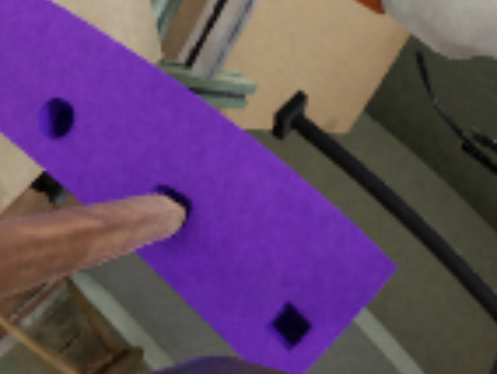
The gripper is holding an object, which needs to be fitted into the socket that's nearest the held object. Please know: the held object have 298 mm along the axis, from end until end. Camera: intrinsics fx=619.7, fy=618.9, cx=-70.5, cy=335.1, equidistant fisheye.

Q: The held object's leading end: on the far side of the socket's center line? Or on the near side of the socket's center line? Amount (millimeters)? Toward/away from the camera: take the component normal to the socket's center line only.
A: 1 mm to the near side
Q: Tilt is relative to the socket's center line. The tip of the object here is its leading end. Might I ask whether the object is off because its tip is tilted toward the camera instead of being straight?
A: No
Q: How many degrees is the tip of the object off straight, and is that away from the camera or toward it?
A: 4°, away from the camera
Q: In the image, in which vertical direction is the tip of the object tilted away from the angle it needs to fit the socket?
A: Up
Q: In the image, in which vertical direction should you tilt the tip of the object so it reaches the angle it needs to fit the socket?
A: Down
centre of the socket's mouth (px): (166, 210)
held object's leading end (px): (165, 214)
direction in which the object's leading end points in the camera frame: [0.64, -0.24, 0.73]
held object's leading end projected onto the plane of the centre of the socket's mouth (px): (167, 215)
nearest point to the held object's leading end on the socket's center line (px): (164, 209)
